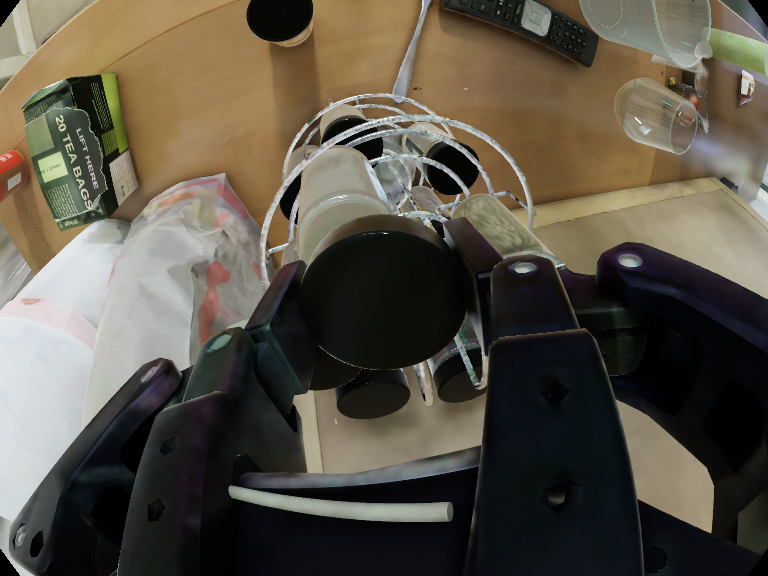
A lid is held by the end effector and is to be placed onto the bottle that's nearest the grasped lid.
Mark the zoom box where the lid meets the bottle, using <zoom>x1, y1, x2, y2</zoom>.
<zoom>210, 120, 500, 410</zoom>
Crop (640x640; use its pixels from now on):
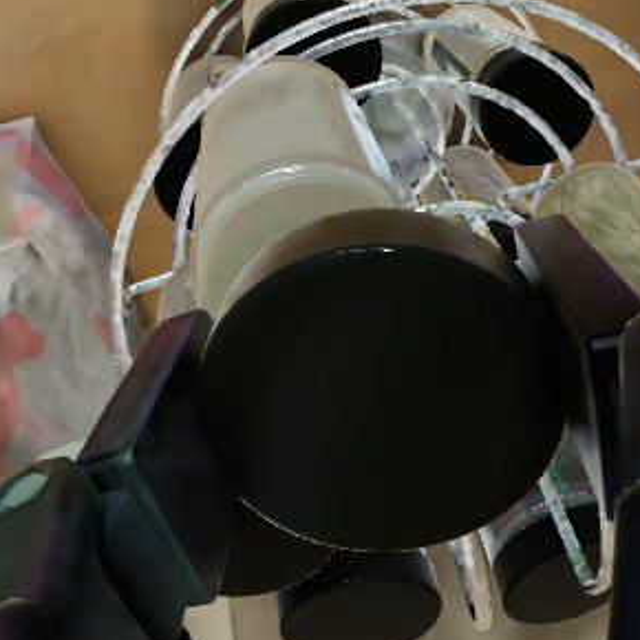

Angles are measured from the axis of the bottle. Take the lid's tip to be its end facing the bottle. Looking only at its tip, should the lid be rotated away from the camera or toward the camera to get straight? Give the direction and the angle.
Toward the camera, 10°

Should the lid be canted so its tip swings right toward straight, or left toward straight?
Left

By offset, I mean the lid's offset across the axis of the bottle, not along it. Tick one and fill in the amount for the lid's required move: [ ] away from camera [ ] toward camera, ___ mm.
Away from camera, 7.4 mm

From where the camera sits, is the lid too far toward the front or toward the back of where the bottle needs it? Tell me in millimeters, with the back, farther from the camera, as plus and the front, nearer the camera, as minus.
-7.4 mm

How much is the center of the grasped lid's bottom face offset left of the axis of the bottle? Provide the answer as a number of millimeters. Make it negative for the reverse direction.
-7.4

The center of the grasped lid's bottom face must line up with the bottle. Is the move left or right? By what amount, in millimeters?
left, 7.4 mm

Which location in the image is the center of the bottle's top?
(308, 275)

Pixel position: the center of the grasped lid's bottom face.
(382, 369)

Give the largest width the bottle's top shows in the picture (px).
231 px

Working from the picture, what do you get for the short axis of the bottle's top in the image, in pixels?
195 px

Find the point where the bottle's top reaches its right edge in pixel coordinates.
(422, 247)

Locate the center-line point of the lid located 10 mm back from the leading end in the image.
(382, 413)

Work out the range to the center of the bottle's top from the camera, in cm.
12.8 cm

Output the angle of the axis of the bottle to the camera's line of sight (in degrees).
33°

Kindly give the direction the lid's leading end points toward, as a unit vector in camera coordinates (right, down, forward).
[-0.01, -0.54, 0.84]

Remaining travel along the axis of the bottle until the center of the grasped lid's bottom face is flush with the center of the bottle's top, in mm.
38.0 mm

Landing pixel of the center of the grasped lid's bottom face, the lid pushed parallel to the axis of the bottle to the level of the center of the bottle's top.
(340, 231)
